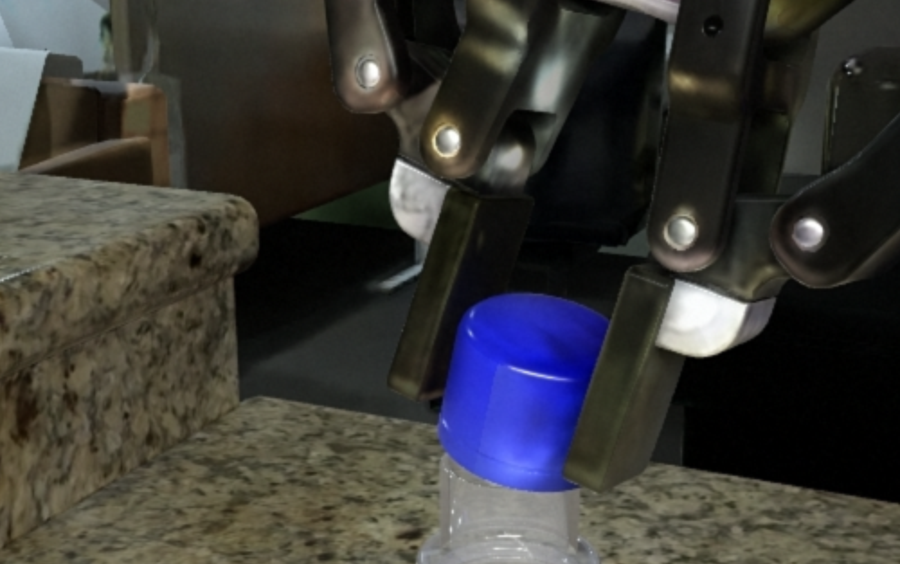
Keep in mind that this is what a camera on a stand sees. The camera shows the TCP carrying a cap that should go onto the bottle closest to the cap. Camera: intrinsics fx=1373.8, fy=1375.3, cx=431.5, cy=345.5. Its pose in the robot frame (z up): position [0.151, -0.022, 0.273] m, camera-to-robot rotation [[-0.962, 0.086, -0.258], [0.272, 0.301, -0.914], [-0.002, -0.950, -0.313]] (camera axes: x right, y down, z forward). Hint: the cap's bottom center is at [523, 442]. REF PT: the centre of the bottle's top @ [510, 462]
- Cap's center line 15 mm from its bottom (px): [538, 369]
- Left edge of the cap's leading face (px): [437, 428]
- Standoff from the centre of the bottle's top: 5 mm
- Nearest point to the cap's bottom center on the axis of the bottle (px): [510, 439]
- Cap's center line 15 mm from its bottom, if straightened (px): [524, 362]
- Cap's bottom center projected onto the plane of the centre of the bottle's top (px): [522, 466]
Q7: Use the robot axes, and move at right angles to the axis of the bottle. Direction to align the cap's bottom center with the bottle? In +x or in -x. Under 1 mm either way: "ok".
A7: +x
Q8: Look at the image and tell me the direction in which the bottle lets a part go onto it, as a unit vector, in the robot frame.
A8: [0.00, 0.00, -1.00]
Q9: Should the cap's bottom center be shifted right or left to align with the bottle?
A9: Left
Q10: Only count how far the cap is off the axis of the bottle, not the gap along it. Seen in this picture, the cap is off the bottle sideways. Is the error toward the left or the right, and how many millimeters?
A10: Toward the right, 2 mm
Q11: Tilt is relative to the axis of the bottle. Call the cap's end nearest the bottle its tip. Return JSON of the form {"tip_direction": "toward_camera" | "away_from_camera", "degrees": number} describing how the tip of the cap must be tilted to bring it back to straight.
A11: {"tip_direction": "toward_camera", "degrees": 10}
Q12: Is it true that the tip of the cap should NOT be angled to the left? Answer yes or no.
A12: yes
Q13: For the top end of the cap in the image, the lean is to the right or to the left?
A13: right
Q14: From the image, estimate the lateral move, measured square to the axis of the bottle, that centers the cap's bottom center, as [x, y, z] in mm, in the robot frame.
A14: [1.6, -2.1, 0.0]
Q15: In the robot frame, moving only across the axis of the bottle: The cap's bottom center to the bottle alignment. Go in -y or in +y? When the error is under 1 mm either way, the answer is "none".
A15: -y
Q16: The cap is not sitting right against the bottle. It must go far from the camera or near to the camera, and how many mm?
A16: Far from the camera, by 1 mm.
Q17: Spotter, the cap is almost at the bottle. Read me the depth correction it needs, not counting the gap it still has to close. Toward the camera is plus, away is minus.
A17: -1 mm
